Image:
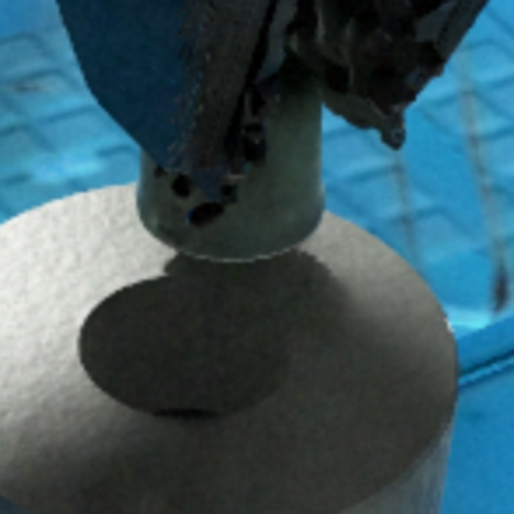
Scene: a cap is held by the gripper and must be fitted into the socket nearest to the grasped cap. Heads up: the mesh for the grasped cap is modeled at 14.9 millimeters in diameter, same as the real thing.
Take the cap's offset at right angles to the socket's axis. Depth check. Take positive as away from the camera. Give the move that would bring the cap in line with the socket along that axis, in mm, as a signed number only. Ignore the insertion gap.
-11.3

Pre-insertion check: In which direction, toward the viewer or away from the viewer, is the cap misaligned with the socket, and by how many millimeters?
Away from the viewer, 11.3 mm

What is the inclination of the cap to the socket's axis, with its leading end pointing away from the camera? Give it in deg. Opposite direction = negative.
-4

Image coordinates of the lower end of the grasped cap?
(230, 206)

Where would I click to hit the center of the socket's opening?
(187, 344)

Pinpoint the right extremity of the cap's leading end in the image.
(325, 208)

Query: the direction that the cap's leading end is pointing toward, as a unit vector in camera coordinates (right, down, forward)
[-0.06, 0.77, 0.64]

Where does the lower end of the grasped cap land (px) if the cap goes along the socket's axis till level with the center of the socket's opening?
(229, 252)
